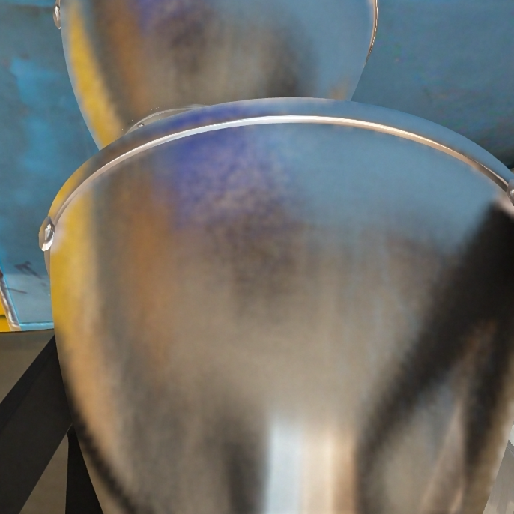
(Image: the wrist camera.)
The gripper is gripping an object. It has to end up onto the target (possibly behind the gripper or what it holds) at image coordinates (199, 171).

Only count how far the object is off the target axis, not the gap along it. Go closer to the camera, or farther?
Farther.
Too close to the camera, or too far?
Too close.
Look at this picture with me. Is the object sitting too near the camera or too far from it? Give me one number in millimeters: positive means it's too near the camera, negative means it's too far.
+9 mm
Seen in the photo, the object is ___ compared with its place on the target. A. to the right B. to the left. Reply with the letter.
A
